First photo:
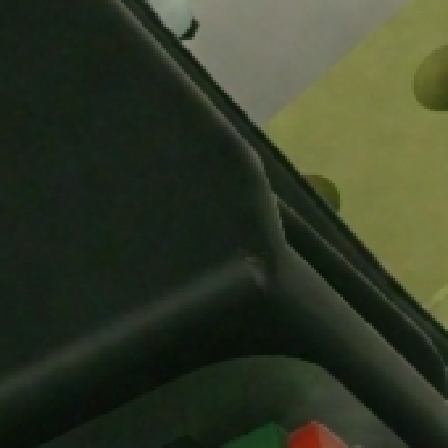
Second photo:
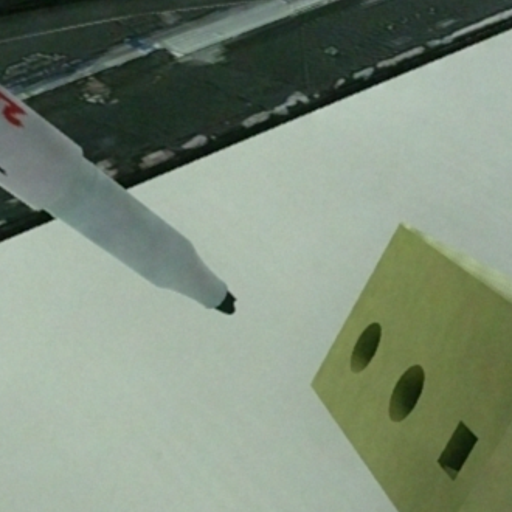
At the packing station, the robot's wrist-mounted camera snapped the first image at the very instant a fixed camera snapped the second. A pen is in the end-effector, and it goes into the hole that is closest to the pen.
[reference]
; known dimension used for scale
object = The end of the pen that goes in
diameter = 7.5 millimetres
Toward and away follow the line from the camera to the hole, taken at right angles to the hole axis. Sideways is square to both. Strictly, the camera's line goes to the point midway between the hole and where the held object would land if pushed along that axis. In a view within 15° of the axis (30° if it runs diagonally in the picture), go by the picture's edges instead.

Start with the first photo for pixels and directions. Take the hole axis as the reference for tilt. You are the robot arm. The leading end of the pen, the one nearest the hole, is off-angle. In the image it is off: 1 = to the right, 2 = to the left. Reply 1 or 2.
1
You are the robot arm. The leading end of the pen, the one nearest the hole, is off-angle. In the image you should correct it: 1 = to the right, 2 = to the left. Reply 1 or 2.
2
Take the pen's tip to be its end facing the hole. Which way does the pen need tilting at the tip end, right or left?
Left
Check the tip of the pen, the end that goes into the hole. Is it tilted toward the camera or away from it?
Away from it
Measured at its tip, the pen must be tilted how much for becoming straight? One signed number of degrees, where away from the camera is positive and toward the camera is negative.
-14°
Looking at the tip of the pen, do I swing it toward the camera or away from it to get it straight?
Toward
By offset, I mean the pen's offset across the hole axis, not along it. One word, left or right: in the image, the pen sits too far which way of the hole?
right
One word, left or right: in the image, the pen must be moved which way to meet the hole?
left
